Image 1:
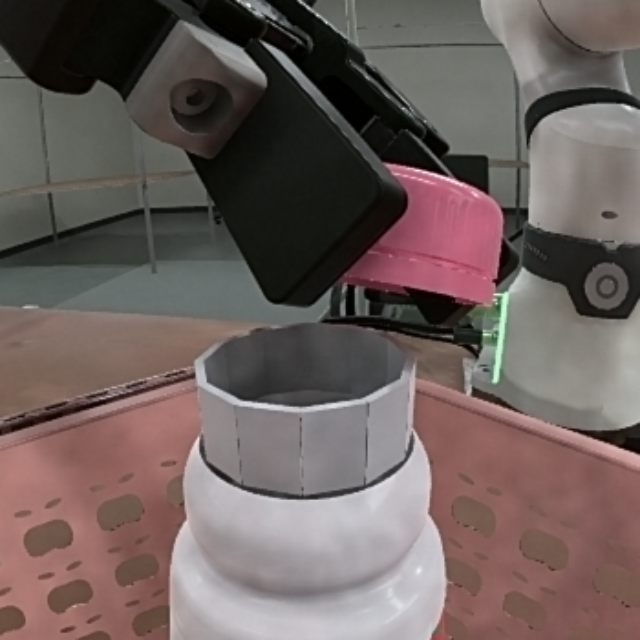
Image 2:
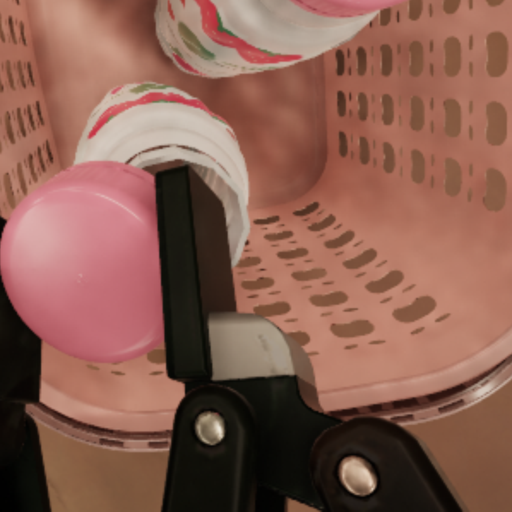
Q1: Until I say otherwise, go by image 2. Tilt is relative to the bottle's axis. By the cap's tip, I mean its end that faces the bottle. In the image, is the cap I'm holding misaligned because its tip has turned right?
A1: Yes
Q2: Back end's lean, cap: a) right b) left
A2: b
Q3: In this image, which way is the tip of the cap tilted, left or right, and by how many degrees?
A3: Right, 19 degrees
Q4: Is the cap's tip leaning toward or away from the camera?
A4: It's leaning toward the camera.
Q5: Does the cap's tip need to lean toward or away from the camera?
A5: It needs to lean away from the camera.
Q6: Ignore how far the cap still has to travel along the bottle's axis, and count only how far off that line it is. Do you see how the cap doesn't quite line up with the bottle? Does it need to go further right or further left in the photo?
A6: It needs to go further right.
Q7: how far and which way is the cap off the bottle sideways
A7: 15.5 mm left
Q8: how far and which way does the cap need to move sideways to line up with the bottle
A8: 15.5 mm right
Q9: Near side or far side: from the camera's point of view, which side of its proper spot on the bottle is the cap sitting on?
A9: Far side
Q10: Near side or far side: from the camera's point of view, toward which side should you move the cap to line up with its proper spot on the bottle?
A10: Near side
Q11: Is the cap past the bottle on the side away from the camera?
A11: Yes
